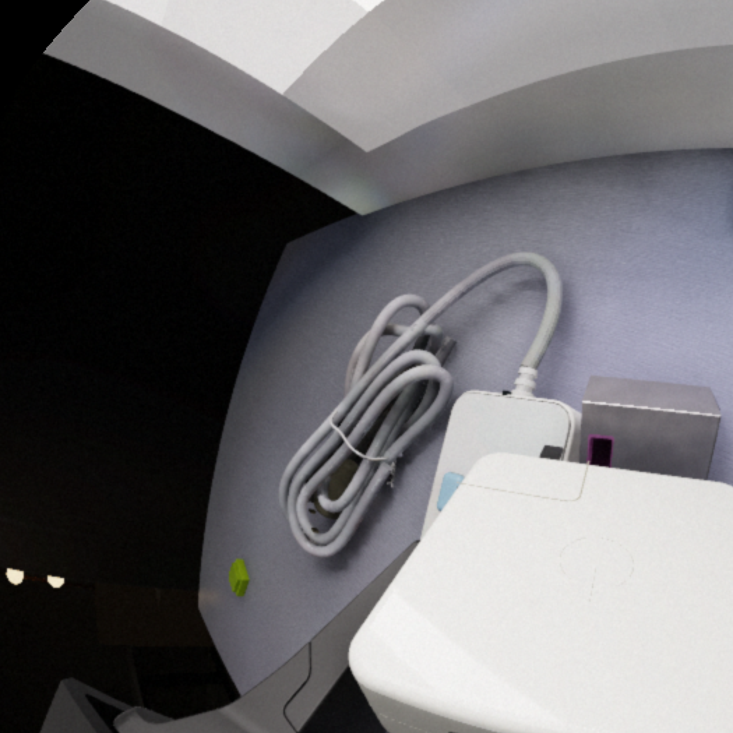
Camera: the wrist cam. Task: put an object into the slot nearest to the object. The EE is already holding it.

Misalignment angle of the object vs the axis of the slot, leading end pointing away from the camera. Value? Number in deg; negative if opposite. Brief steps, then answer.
If it were straight, the object would be seen about 33° from end-on
It's seen about 32° from end-on
Its back end leans 33 - 32 = 1° toward the camera, so its leading end points away from the camera
Answer: 1

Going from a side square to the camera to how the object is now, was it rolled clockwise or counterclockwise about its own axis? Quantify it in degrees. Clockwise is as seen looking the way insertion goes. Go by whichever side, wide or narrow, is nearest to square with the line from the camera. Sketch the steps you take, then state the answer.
Across its leading end, its midline runs from [543, 463] to [562, 466]
Square to the camera, that would run from [543, 461] to [561, 468]
So it's rolled about 15° counterclockwise
Answer: Counterclockwise, 15°

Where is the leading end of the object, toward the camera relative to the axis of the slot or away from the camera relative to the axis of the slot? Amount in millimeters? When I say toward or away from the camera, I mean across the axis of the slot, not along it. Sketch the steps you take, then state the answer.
Leading end at [552, 464], slot at [599, 458]
Gap along the axis ≈ 6.4 mm
Pushed straight in, it lands at [556, 454]
Its miss has a component of 8.1 px away from the camera
Scale that way ≈ 2.59 px/mm
Offset = 8.1 / 2.59 = 3.1 mm
Answer: Away, 3.1 mm
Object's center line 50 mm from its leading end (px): [509, 575]
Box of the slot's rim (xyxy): [587, 437, 612, 479]
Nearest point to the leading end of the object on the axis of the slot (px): [597, 469]
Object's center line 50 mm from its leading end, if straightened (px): [508, 577]
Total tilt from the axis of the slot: 1°
